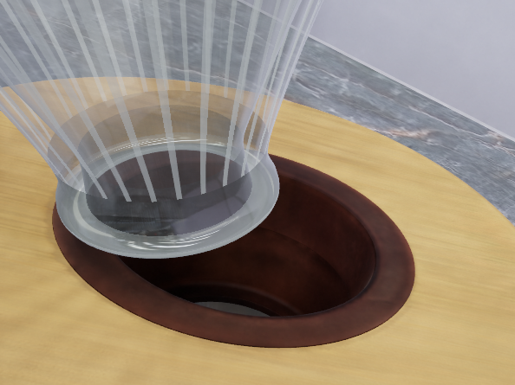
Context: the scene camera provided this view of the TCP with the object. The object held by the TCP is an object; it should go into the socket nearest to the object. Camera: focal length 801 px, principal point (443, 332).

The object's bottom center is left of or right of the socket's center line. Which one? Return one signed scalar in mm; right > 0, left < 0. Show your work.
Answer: Bottom at (172, 195), socket at (247, 230)
Gap along the axis ≈ 8.5 mm
Pushed straight in, it lands at (167, 239)
Its miss has a component of 77.4 px left
Scale that way ≈ 6.13 px/mm
Offset = 77.4 / 6.13 = 12.6 mm
Answer: -12.6

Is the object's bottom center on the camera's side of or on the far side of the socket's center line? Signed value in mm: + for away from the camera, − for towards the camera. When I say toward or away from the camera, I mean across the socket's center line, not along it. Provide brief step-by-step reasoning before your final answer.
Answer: Bottom at (172, 195), socket at (247, 230)
Gap along the axis ≈ 8.5 mm
Pushed straight in, it lands at (167, 239)
Its miss has a component of 22.1 px towards the camera
Scale that way ≈ 3.22 px/mm
Offset = 22.1 / 3.22 = 6.9 mm
Answer: -6.9

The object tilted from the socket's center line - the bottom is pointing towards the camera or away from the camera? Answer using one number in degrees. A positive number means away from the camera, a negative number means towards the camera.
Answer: 5

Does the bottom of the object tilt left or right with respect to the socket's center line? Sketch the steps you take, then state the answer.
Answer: Bottom at (172, 195)
20 mm back along its center line: (148, 77)
If it were straight, that would be at (185, 77)
The difference has a component of 36.6 px left
At about 7.49 px/mm, that's 36.6 / 7.49 = 4.9 mm
Its top leans asin(4.9 / 20) = 14° that way, so its bottom points right
Answer: Right

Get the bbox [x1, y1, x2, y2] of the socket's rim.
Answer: [103, 162, 374, 314]
